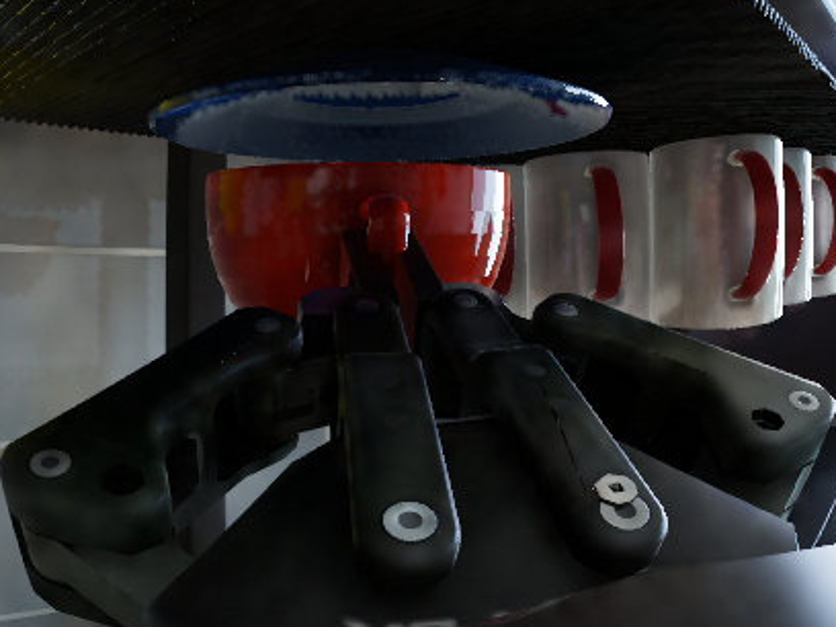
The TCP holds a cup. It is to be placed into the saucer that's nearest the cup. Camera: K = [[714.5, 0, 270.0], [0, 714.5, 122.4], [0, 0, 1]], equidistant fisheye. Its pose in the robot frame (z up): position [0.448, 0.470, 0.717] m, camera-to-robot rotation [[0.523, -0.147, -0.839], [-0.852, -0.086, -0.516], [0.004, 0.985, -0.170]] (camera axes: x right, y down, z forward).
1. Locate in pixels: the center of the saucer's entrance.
(374, 130)
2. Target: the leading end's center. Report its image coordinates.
(358, 177)
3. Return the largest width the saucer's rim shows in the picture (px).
430
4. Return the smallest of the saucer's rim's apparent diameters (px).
73
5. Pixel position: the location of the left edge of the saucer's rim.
(166, 135)
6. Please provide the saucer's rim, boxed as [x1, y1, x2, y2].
[158, 83, 589, 157]
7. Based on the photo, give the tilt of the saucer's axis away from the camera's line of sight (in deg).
81
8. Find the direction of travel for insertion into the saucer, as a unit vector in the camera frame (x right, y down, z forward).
[0.00, -0.99, 0.17]
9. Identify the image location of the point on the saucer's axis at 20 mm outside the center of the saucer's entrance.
(376, 194)
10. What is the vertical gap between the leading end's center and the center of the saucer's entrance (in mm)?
14
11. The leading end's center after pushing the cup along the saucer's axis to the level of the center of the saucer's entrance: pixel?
(357, 131)
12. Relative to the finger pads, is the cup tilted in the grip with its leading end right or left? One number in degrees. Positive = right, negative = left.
1
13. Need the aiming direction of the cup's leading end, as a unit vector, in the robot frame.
[0.01, -0.01, -1.00]
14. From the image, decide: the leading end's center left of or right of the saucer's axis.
Left
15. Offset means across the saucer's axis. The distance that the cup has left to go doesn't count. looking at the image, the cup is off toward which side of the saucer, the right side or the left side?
the left side
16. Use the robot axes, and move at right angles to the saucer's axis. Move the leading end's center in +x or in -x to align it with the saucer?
+x
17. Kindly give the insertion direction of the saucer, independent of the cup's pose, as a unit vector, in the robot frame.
[0.00, 0.00, -1.00]
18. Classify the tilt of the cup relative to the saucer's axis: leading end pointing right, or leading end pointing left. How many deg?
1° right
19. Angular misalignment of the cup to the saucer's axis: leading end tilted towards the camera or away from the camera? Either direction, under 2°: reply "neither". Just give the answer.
neither
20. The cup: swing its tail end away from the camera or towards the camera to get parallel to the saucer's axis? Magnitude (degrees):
0°
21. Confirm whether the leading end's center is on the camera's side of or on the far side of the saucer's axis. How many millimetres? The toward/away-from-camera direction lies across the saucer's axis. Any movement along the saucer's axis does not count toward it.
Hard to tell from this view: probably between 8 mm to the camera's side and 9 mm to the far side. A closer look or another angle would help.
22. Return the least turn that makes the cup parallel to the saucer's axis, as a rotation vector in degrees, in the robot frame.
[1, 1, 0]
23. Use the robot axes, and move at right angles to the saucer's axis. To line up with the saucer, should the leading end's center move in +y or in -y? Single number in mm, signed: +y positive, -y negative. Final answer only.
-3
